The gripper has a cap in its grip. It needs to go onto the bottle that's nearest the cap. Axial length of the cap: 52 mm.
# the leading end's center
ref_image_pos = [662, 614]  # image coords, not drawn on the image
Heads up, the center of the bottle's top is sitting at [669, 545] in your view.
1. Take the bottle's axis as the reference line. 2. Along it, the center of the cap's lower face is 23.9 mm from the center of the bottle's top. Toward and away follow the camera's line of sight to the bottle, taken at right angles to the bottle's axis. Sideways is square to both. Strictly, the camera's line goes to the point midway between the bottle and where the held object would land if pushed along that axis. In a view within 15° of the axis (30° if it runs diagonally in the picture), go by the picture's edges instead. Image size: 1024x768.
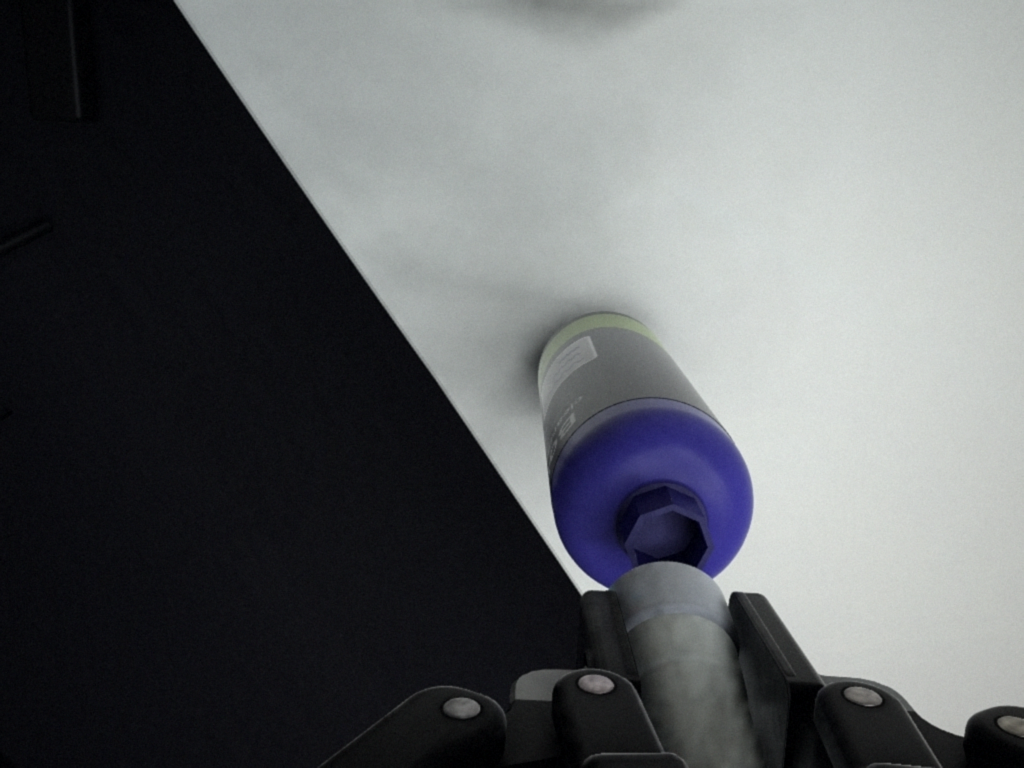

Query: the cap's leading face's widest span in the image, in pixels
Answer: 129 px
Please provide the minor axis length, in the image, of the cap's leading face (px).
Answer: 106 px
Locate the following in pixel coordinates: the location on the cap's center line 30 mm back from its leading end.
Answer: [688, 725]
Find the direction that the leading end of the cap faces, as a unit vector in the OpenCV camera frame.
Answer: [0.01, -0.36, 0.93]
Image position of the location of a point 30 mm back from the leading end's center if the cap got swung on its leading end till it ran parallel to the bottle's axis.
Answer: [692, 710]
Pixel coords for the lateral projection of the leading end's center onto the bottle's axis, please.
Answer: [690, 599]
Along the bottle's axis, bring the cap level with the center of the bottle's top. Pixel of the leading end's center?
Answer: [644, 559]
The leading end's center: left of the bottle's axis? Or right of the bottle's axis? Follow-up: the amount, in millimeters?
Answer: Left, 6 mm
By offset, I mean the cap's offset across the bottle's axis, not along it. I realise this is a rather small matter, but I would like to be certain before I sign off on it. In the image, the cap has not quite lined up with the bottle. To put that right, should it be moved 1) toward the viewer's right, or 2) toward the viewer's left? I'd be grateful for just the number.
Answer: 1
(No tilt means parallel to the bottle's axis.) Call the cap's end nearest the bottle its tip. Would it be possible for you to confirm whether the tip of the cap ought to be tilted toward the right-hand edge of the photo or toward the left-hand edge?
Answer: It ought to be tilted toward the left-hand edge.
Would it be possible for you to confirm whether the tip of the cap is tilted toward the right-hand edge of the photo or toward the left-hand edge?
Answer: It is tilted toward the right-hand edge.
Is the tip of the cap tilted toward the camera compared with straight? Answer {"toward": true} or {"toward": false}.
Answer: {"toward": true}
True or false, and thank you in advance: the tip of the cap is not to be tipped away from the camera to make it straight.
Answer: False
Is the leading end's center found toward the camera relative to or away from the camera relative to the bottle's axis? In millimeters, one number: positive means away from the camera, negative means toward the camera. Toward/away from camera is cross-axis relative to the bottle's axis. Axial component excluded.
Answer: 1
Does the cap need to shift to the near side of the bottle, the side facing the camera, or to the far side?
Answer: near
